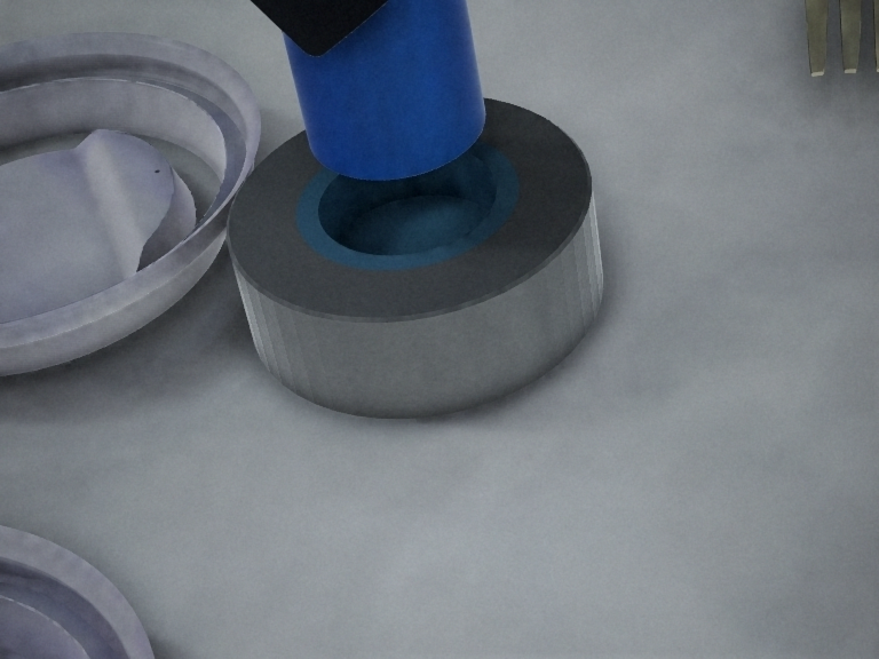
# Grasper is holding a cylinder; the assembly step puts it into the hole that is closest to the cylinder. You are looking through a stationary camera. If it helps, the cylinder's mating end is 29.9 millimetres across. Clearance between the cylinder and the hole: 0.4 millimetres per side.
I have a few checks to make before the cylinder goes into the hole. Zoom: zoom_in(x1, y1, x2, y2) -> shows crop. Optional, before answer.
zoom_in(180, 0, 560, 380)
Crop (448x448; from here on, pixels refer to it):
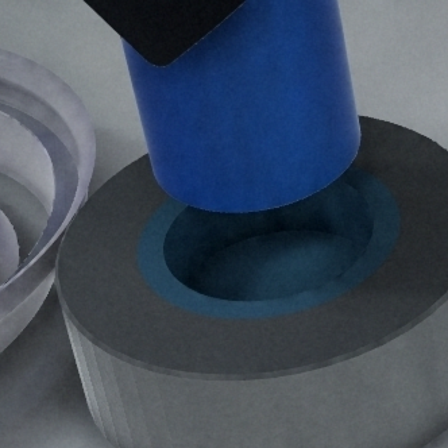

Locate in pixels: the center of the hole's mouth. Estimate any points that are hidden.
(268, 234)

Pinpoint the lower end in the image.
(256, 151)

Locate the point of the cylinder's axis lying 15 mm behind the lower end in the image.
(239, 61)

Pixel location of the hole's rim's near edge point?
(280, 298)

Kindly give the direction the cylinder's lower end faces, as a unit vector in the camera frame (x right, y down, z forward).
[0.15, 0.76, 0.64]

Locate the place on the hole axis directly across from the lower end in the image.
(254, 164)

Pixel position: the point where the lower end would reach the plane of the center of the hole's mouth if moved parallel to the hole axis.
(270, 221)

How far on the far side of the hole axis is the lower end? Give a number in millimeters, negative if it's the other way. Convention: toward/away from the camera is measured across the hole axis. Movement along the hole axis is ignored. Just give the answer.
+3.0

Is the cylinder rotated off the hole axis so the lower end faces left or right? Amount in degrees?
0°

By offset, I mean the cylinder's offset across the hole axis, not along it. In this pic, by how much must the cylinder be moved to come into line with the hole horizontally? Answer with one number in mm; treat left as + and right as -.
+0.7 mm

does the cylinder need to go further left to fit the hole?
yes
